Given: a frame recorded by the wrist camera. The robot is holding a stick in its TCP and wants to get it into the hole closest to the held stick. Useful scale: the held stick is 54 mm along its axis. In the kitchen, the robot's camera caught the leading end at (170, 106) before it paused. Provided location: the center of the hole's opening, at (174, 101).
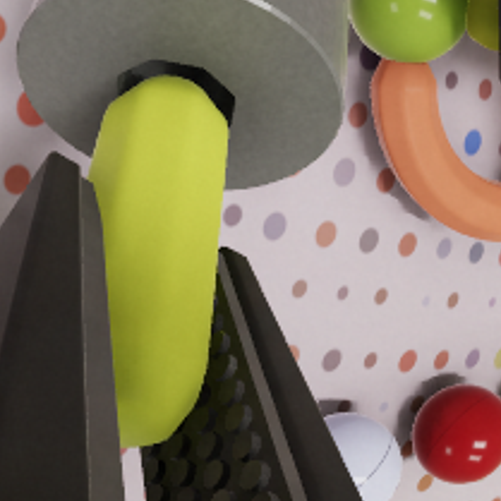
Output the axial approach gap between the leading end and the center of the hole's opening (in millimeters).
2.2

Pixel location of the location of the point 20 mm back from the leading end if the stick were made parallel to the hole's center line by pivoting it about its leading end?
(142, 217)

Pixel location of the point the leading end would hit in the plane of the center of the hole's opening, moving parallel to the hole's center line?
(173, 95)

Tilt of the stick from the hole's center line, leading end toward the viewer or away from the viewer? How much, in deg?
13° away

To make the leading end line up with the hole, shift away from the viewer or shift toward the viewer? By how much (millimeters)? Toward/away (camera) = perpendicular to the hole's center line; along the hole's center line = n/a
1.6 mm away

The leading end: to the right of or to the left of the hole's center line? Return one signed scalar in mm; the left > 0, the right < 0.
0.5

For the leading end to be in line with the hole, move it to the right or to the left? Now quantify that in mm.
0.5 mm right

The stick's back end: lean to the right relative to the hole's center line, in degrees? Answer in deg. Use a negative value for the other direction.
2

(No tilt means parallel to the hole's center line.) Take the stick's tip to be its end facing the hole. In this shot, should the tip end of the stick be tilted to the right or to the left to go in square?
It should be tilted to the right.

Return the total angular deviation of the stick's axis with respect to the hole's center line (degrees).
14
